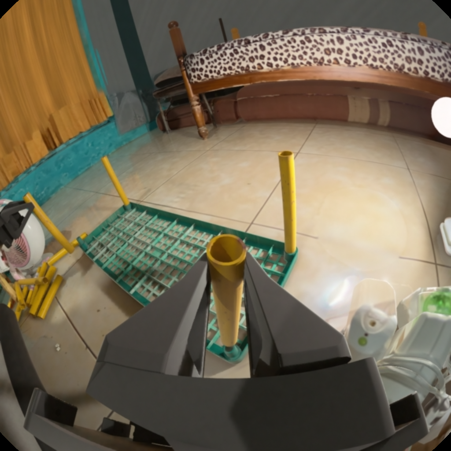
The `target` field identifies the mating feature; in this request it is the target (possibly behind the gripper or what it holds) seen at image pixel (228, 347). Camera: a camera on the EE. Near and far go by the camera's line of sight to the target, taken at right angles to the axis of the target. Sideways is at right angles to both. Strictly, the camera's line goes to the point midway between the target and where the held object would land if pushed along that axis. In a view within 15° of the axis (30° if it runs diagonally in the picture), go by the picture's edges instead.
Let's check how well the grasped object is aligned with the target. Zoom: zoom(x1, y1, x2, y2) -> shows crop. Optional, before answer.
zoom(180, 280, 280, 380)
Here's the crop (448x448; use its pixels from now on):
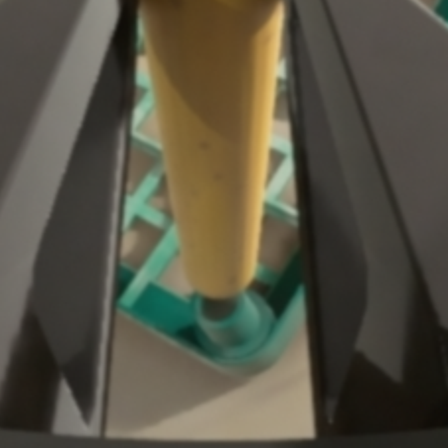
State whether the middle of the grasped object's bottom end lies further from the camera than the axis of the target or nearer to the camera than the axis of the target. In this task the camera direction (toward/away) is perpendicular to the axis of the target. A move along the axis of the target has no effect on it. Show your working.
Lower end at [219, 264], target at [217, 302]
Gap along the axis ≈ 11.5 mm
Pushed straight on, it lands at [227, 277]
Its miss has a component of 15.6 px further from the camera
Scale that way ≈ 3.24 px/mm
Offset = 15.6 / 3.24 = 4.8 mm
=> Further
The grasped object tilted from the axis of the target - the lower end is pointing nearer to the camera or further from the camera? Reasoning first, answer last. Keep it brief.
Lower end at [219, 264]
50 mm back along its center line: [217, 212]
If it were straight, that would be at [174, 196]
The difference has a component of 34.8 px nearer to the camera
At about 3.91 px/mm, that's 34.8 / 3.91 = 8.9 mm
Its rear end leans asin(8.9 / 50) = 10° that way, so its lower end points further from the camera
=> Further
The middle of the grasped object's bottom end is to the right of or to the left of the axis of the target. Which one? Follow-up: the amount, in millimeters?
6.5 mm right
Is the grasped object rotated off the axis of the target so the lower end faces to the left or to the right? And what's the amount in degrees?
7° left
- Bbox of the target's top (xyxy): [189, 277, 244, 328]
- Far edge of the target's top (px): [202, 281]
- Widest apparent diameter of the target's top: 56 px
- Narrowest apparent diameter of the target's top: 50 px
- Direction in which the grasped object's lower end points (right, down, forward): [0.02, 0.71, 0.71]
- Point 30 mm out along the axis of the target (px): [192, 270]
